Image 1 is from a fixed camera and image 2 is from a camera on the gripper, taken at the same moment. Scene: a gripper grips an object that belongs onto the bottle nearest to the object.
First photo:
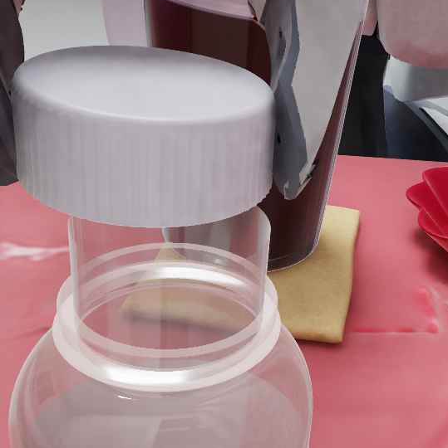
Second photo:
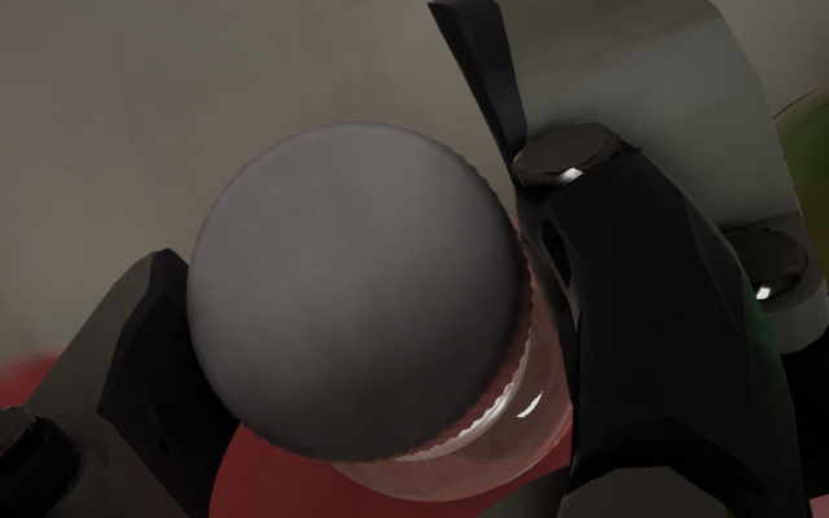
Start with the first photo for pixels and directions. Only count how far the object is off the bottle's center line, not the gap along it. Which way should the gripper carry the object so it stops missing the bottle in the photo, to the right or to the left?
It should carry it to the right.
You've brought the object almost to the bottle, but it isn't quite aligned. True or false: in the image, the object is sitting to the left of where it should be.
True
